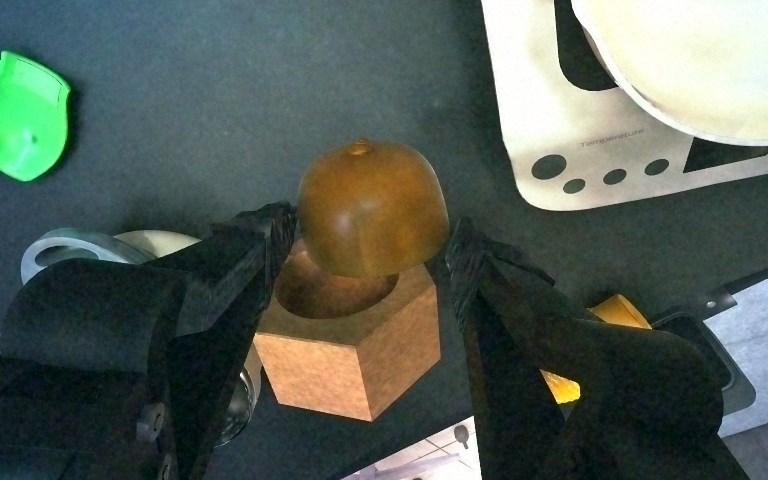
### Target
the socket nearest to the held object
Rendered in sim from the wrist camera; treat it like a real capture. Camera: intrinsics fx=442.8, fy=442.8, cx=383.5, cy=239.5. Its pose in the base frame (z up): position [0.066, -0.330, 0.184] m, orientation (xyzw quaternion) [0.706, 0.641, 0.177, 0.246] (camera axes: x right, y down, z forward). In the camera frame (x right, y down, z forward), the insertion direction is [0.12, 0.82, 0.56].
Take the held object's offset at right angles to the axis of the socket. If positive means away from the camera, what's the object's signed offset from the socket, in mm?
-25.8 mm
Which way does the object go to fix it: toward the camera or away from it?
Away from the camera, 25.8 mm.
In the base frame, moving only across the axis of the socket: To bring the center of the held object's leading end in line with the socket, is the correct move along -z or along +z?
-z
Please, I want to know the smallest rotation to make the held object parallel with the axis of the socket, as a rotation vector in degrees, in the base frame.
[0, -1, 0]
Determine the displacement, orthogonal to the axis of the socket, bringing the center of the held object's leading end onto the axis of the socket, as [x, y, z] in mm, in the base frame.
[0.0, -22.0, -21.3]
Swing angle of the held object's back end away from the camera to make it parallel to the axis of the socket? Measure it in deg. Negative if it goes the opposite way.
1
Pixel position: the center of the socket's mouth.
[336, 275]
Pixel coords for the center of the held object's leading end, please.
[376, 234]
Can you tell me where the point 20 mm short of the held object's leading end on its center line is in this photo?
[367, 178]
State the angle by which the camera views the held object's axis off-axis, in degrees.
55
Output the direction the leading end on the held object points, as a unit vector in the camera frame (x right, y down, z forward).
[0.12, 0.81, 0.58]
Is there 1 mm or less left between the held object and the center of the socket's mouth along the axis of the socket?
No
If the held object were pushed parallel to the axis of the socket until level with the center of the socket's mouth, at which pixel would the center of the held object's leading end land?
[388, 309]
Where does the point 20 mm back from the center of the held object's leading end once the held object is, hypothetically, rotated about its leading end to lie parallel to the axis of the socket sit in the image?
[368, 177]
